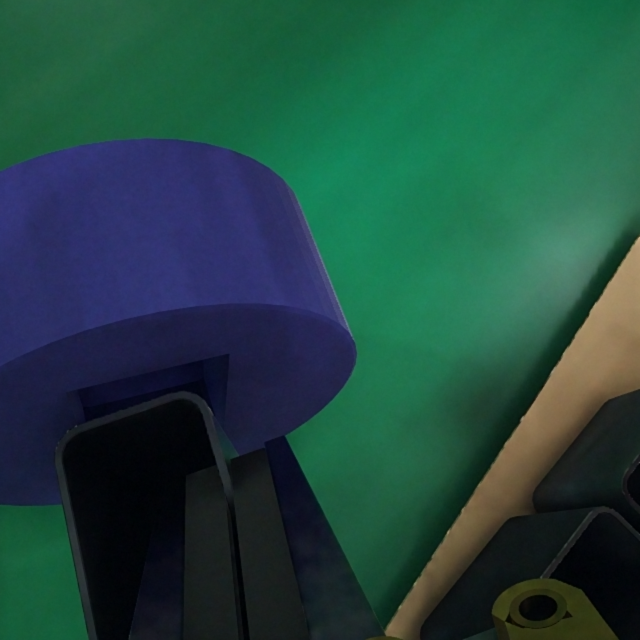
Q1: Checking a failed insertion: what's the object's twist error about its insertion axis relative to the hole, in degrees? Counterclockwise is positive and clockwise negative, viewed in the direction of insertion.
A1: 12.3°
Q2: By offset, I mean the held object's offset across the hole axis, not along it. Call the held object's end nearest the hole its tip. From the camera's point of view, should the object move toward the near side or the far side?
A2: Toward the far side.
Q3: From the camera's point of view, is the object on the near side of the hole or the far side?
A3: The near side.
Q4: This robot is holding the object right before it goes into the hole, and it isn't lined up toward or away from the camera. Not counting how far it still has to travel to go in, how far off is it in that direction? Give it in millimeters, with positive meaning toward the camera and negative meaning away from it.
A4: +3.1 mm
